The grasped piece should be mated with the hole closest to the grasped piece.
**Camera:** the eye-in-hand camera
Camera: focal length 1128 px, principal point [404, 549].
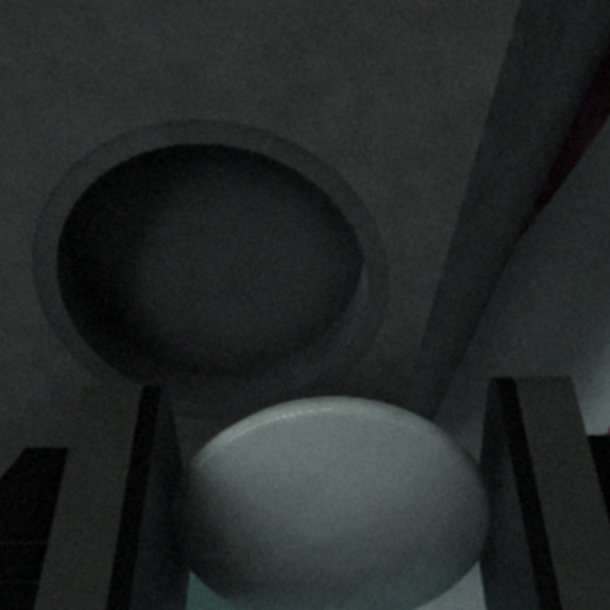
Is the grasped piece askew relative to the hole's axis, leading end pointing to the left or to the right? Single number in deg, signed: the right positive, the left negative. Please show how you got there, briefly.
Leading end at [332, 470]
10 mm back along its center line: [334, 548]
If it were straight, that would be at [335, 547]
The difference has a component of 0.6 px to the left
At about 11.11 px/mm, that's 0.6 / 11.11 = 0.1 mm
Its back end leans asin(0.1 / 10) = 1° that way, so its leading end points to the right
Answer: 1

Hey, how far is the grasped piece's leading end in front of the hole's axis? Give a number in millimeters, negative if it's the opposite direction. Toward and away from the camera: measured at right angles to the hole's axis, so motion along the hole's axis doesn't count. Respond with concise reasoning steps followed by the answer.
Leading end at [332, 470], hole at [214, 287]
Gap along the axis ≈ 17.0 mm
Pushed straight in, it lands at [328, 360]
Its miss has a component of 68.7 px away from the viewer
Scale that way ≈ 8.01 px/mm
Offset = 68.7 / 8.01 = 8.6 mm
Answer: -8.6

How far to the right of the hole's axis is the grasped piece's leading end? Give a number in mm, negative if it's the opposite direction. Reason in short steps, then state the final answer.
Leading end at [332, 470], hole at [214, 287]
Gap along the axis ≈ 17.0 mm
Pushed straight in, it lands at [328, 360]
Its miss has a component of 114.8 px to the right
Scale that way ≈ 9.8 px/mm
Offset = 114.8 / 9.8 = 11.7 mm
Answer: 11.7
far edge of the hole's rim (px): [217, 404]
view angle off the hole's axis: 34°
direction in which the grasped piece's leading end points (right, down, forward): [-0.06, -0.75, 0.66]
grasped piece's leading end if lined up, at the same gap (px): [205, 397]
